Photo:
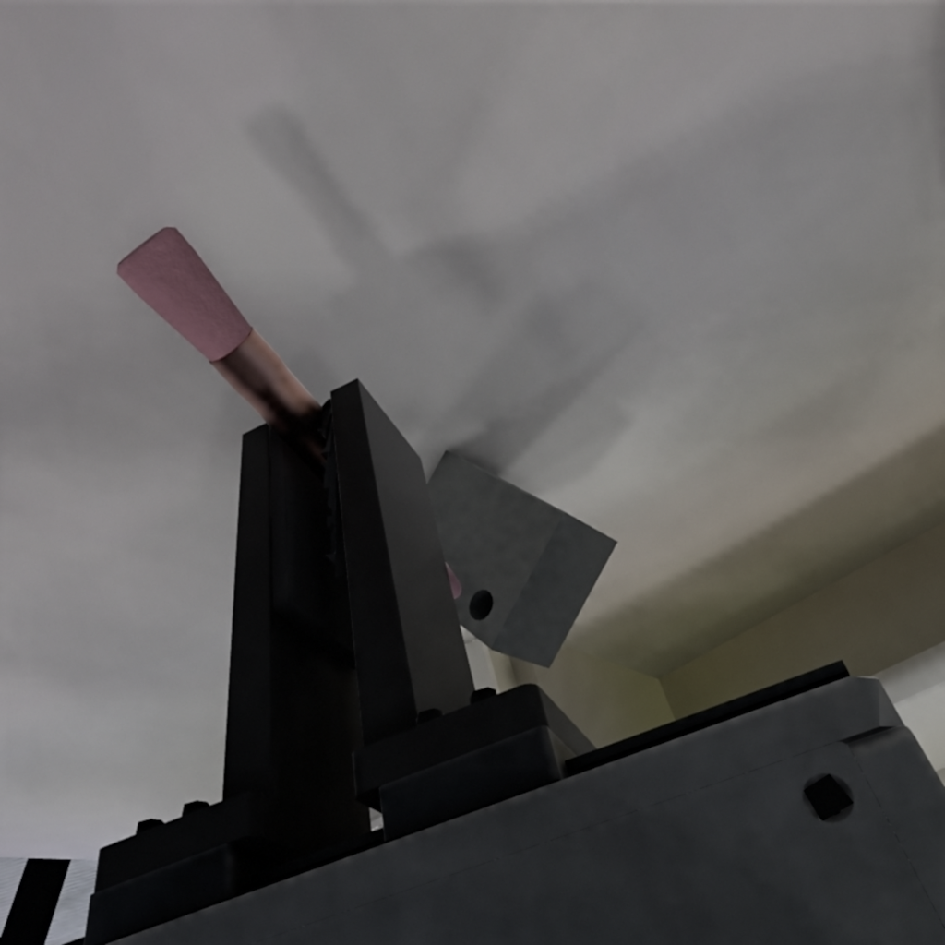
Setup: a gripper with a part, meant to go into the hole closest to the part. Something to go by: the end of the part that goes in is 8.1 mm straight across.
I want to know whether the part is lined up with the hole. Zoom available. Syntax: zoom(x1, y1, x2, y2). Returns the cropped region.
zoom(430, 540, 530, 640)
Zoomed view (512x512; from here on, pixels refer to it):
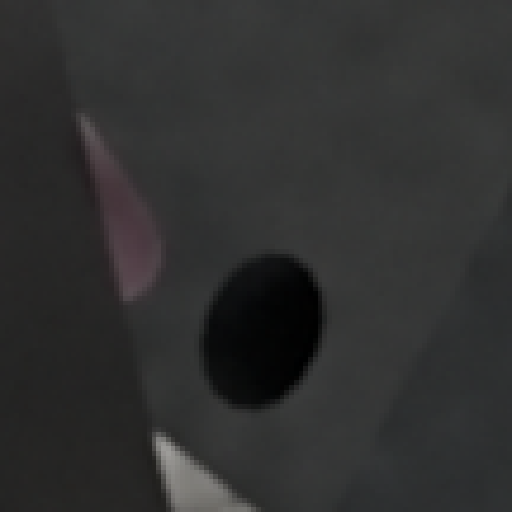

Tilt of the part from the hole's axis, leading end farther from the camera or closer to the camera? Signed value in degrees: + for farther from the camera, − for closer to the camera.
9

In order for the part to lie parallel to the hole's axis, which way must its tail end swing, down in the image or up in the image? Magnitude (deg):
down, 17°

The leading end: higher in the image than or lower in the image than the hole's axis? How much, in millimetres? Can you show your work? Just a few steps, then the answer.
Leading end at (130, 272), hole at (261, 331)
Gap along the axis ≈ 11.0 mm
Pushed straight in, it lands at (266, 324)
Its miss has a component of 8.1 px up in the image
Scale that way ≈ 18.63 px/mm
Offset = 8.1 / 18.63 = 0.4 mm
Final answer: higher, 0.4 mm
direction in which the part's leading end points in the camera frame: [0.41, 0.58, 0.70]
